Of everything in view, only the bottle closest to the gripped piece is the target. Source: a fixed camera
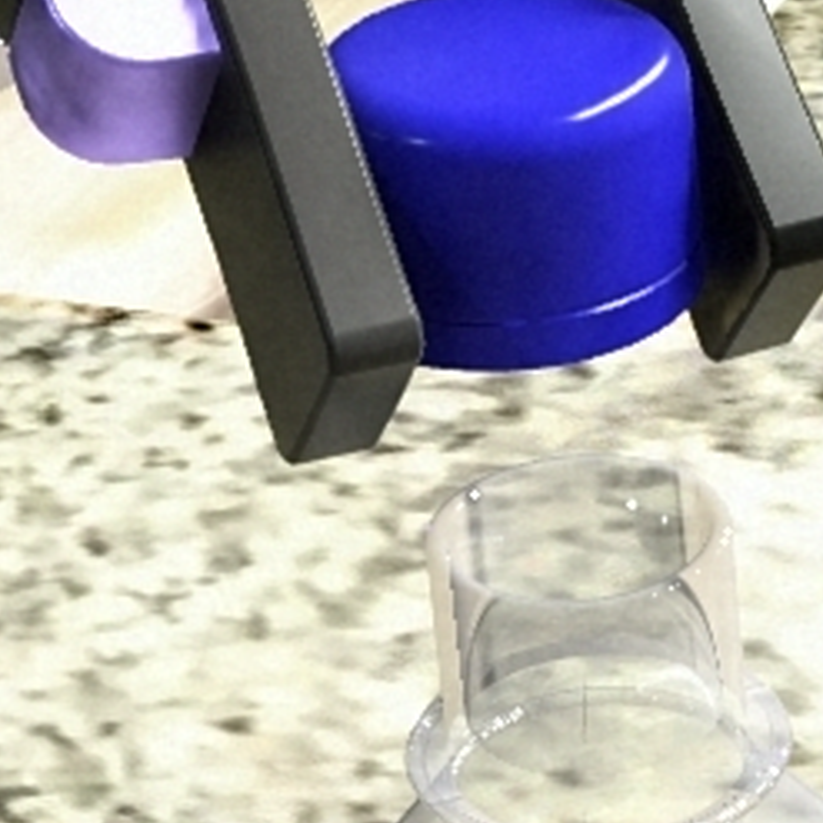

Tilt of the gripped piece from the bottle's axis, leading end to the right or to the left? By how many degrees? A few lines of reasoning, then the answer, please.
Leading end at [508, 282]
10 mm back along its center line: [501, 164]
If it were straight, that would be at [497, 165]
The difference has a component of 4.0 px to the right
At about 13.26 px/mm, that's 4.0 / 13.26 = 0.3 mm
Its back end leans asin(0.3 / 10) = 2° that way, so its leading end points to the left
Answer: Left, 2°
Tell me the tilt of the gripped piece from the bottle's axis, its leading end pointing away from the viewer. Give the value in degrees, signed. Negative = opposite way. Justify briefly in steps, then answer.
If it were straight, the gripped piece would be seen about 63° from end-on
It's seen about 63° from end-on
Its back end leans 63 - 63 = 0°
Answer: 0
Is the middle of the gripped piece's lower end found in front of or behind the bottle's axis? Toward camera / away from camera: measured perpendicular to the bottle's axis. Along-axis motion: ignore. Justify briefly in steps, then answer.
Leading end at [508, 282], bottle at [577, 530]
Gap along the axis ≈ 28.6 mm
Pushed straight on, it lands at [539, 599]
Its miss has a component of 65.7 px toward the viewer
Scale that way ≈ 6.39 px/mm
Offset = 65.7 / 6.39 = 10.3 mm
Answer: In front
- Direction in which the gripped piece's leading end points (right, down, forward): [0.09, 0.89, 0.45]
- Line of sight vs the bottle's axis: 59°
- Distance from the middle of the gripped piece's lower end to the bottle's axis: 10.9 mm
